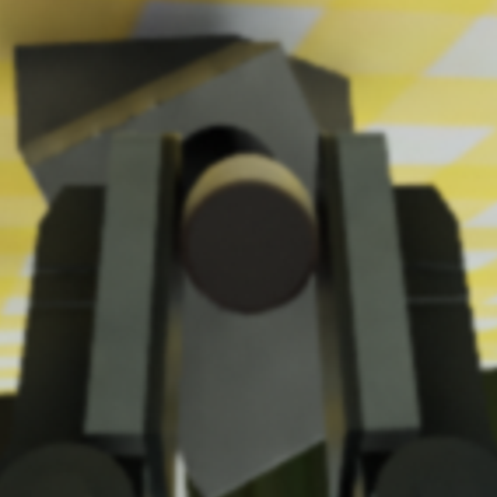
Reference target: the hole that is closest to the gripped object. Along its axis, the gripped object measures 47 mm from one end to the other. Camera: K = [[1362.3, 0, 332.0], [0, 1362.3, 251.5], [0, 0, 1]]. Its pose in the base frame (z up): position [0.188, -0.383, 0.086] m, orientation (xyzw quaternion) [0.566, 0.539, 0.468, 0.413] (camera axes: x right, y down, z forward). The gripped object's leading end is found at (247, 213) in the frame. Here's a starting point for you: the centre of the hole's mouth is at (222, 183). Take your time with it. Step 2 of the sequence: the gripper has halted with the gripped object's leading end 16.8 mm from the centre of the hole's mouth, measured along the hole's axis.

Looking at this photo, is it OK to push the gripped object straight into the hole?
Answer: No. Tilt the gripped object's back end 12° right and 4° down in the image, pivoting on its leading end. Move the gripped object 2.2 mm up in the image. Then slide it straight in.
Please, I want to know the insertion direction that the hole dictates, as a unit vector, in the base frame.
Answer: [0.90, -0.23, -0.38]
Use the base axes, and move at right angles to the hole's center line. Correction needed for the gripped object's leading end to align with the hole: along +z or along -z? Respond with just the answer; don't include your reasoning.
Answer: -z
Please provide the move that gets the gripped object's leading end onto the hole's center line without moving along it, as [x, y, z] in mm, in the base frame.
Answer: [-0.8, 0.1, -2.1]
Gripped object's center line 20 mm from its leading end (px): (248, 224)
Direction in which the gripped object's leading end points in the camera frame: [-0.06, -0.09, 0.99]
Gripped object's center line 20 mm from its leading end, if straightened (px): (284, 234)
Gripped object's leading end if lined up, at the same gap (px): (247, 196)
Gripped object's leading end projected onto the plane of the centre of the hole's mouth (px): (222, 199)
